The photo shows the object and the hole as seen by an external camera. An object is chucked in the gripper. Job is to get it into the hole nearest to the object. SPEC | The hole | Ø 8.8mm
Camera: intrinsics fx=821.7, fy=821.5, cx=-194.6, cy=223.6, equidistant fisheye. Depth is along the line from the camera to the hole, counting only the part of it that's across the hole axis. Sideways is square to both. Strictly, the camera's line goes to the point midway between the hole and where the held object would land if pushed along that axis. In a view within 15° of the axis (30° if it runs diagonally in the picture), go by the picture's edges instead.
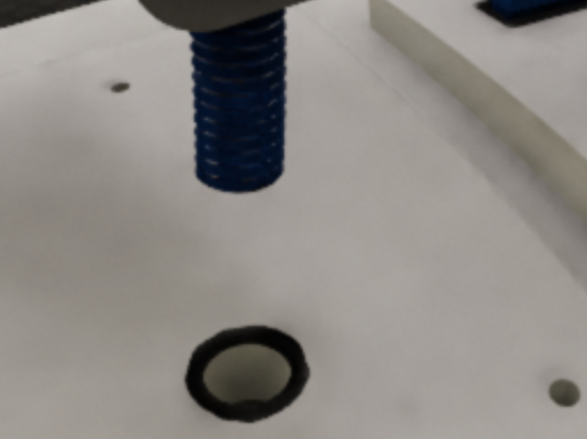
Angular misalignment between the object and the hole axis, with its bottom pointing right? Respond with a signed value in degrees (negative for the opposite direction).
-7

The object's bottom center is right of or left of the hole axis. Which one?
right

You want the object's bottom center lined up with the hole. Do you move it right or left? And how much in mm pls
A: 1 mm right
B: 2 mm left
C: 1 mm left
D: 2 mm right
C
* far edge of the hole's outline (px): x=245, y=338
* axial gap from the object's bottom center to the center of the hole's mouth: 21 mm
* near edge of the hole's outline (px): x=247, y=405
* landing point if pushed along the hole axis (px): x=252, y=345
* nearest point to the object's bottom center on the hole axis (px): x=233, y=193

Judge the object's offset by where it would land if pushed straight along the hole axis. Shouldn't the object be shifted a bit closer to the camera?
Yes

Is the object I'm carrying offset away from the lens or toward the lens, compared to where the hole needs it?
It's offset away from the lens.
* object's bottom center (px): x=239, y=169
